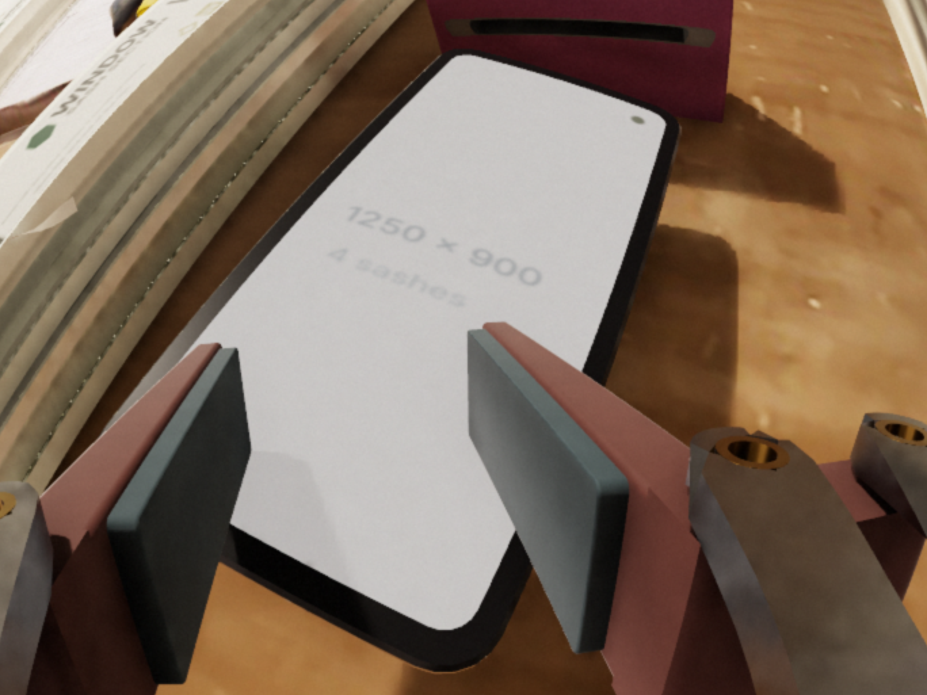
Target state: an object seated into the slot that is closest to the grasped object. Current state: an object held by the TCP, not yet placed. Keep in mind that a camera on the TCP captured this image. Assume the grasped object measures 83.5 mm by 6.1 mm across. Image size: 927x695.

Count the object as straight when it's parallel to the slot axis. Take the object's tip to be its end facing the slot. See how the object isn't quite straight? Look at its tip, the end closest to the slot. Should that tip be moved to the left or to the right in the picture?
Left

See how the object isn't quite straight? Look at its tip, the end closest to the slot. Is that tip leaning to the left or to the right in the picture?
Right

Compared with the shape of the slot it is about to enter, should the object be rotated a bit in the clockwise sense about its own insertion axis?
No

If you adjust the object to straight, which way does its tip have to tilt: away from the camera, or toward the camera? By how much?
Toward the camera, 9 degrees
